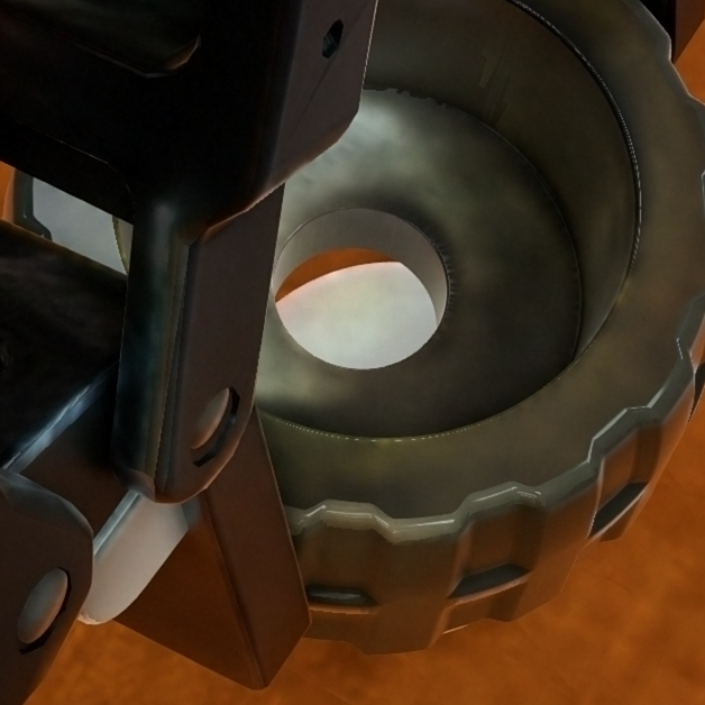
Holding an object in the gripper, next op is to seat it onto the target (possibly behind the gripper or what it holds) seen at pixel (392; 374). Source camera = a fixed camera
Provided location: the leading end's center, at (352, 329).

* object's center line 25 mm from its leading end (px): (373, 214)
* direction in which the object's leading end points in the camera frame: [-0.07, 0.36, 0.93]
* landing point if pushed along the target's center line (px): (353, 354)
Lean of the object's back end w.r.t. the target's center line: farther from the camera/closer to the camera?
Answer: closer
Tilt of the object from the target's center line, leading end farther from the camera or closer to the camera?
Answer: farther
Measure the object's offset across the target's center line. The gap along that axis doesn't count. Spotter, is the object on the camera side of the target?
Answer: No
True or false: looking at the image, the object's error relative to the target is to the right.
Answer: False
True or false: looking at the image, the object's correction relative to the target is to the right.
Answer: True
